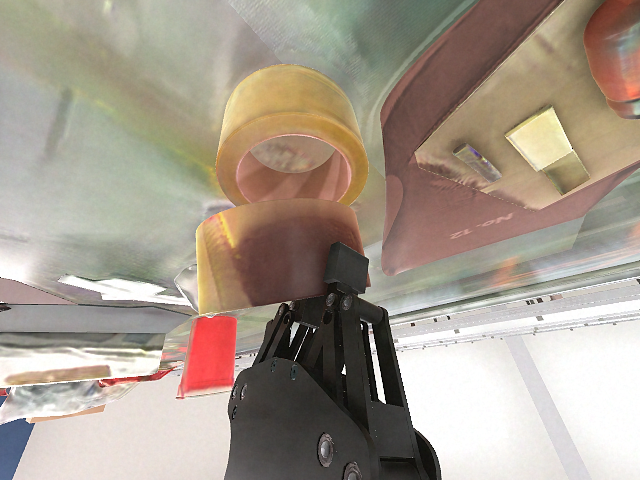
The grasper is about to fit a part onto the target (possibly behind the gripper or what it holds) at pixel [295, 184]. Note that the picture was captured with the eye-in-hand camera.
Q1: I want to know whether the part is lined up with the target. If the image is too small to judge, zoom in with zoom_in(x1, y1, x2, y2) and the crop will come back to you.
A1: zoom_in(90, 10, 410, 330)
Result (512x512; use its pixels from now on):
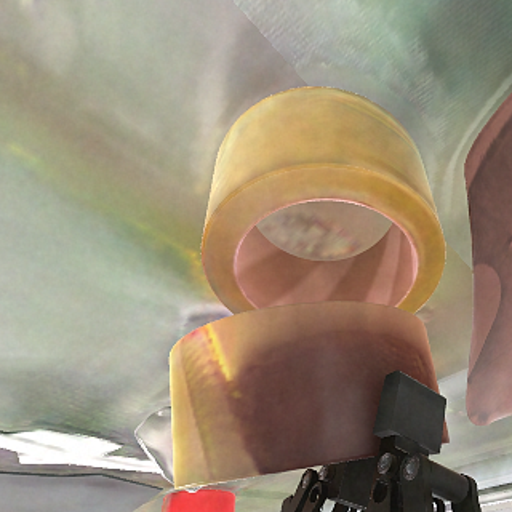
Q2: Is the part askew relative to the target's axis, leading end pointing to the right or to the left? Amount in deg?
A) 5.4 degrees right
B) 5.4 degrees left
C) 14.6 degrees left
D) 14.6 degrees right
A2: B
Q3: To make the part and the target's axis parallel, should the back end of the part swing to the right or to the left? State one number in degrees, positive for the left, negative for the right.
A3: 5.4
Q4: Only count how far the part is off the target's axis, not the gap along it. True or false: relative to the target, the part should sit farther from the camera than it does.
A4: False
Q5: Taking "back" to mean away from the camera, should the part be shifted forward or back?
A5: forward
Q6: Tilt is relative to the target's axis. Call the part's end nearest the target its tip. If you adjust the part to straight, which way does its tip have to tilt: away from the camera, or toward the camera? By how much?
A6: Away from the camera, 15.1 degrees
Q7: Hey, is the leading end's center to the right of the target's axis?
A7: no
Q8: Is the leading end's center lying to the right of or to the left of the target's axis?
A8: left
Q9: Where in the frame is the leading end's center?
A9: (306, 353)
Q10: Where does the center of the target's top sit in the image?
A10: (328, 279)
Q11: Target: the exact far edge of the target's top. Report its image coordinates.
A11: (328, 344)
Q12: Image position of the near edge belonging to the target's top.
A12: (329, 163)
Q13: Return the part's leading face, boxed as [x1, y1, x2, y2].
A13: [169, 300, 424, 383]
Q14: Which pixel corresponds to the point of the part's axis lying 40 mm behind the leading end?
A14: (318, 451)
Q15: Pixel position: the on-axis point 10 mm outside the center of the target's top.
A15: (329, 296)
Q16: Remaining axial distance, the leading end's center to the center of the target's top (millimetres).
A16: 37.0 mm
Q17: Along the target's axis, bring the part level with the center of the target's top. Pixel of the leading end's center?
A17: (305, 285)
